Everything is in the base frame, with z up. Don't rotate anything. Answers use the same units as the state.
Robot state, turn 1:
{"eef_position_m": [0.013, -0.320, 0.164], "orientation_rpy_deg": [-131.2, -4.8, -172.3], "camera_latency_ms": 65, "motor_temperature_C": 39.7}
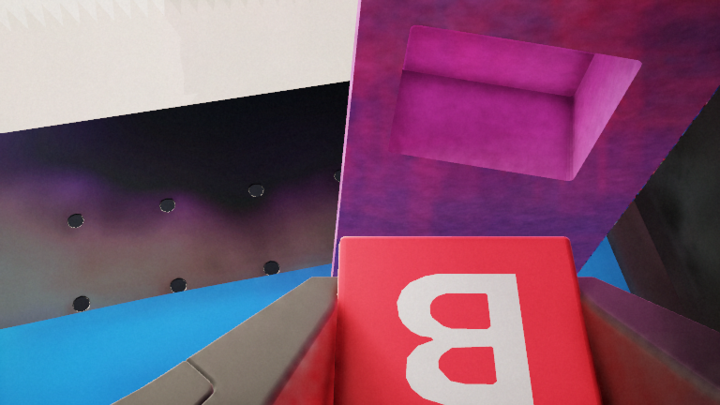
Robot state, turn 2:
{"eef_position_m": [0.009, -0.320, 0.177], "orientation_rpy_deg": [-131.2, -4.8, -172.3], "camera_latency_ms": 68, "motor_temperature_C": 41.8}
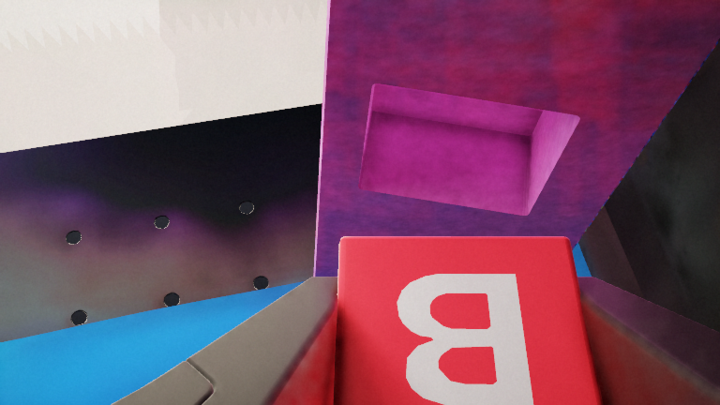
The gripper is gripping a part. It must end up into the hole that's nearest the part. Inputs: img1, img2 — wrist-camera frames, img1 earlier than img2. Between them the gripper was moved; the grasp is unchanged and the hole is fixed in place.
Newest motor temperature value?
41.8 C

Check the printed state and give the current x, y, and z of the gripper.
[0.009, -0.320, 0.177]
